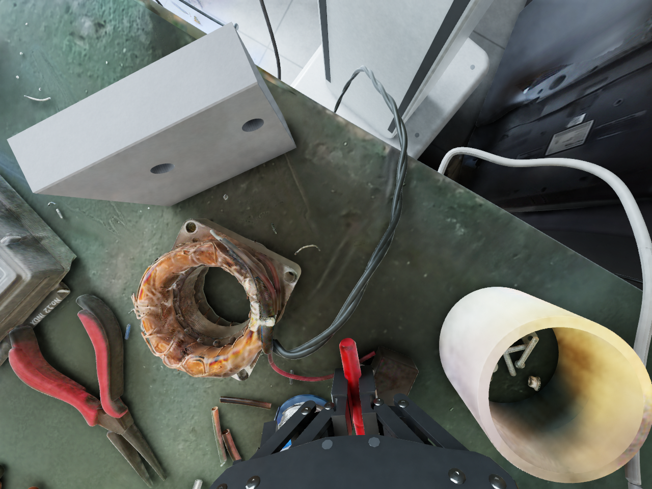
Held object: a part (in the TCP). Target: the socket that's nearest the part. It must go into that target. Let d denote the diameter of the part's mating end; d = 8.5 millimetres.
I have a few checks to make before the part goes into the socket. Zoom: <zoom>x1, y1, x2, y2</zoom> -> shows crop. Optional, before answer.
<zoom>30, 0, 430, 400</zoom>
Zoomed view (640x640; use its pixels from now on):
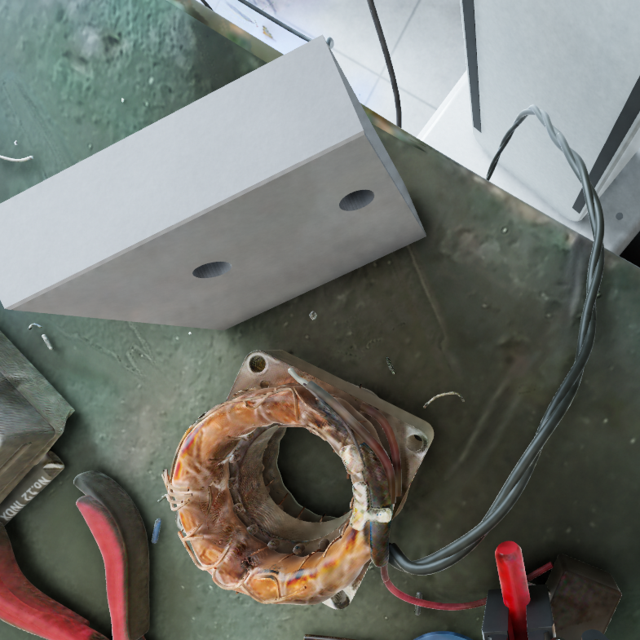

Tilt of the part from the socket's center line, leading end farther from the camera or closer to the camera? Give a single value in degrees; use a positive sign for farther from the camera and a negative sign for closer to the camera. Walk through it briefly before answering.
If it were straight, the part would be seen about 114° from end-on
It's seen about 125° from end-on
Its back end leans 125 - 114 = 11° farther from the camera, so its leading end points closer to the camera
Final answer: -11

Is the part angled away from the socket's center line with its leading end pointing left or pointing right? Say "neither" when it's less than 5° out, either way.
Right

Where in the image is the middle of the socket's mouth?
(357, 200)

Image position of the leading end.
(507, 547)

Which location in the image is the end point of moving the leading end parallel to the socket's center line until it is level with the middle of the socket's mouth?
(356, 200)
